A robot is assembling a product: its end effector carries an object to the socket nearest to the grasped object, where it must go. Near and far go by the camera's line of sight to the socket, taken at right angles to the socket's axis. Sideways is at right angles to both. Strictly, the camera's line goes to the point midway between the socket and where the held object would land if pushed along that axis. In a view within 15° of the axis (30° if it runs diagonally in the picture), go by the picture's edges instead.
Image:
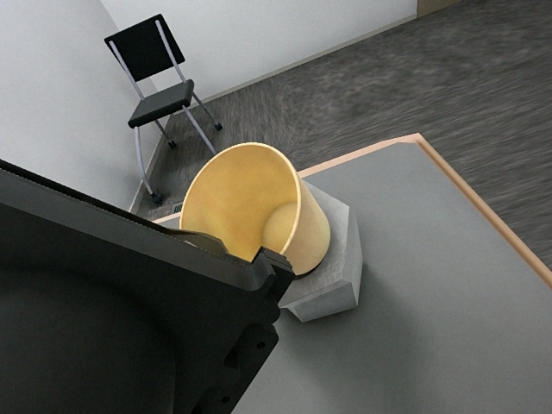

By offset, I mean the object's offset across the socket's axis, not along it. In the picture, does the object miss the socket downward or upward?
It misses upward in the picture.

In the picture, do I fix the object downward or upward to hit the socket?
Fix it downward in the picture.

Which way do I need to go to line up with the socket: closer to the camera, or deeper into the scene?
Deeper into the scene.

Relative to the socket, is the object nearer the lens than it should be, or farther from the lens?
Nearer

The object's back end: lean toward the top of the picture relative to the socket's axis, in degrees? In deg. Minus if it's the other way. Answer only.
-1.4
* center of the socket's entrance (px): (287, 237)
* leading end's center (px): (294, 236)
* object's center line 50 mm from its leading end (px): (259, 221)
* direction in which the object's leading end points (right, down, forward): [0.47, 0.28, 0.84]
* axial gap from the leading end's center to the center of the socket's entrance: 1.6 mm
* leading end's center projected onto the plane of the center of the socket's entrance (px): (294, 236)
